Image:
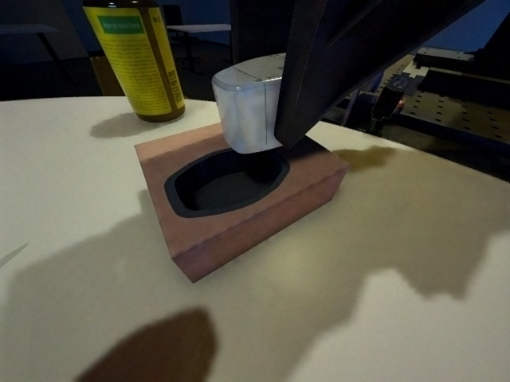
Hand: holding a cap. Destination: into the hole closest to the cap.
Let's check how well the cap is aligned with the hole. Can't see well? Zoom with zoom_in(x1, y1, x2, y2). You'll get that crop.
zoom_in(60, 0, 360, 300)
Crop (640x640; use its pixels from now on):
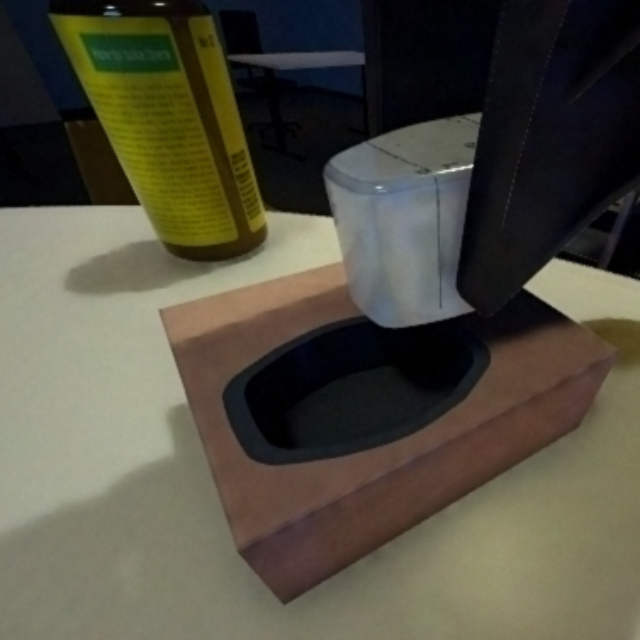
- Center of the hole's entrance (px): (365, 371)
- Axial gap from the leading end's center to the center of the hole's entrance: 11.7 mm
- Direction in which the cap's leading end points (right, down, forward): [0.07, 0.64, 0.77]

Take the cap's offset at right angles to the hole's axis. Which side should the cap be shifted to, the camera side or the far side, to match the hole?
The camera side, 20.8 mm.
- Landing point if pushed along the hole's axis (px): (442, 317)
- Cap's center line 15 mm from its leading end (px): (445, 208)

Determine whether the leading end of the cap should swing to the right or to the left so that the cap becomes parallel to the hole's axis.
Left

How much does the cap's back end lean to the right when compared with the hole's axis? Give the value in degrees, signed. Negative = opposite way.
-5
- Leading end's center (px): (445, 275)
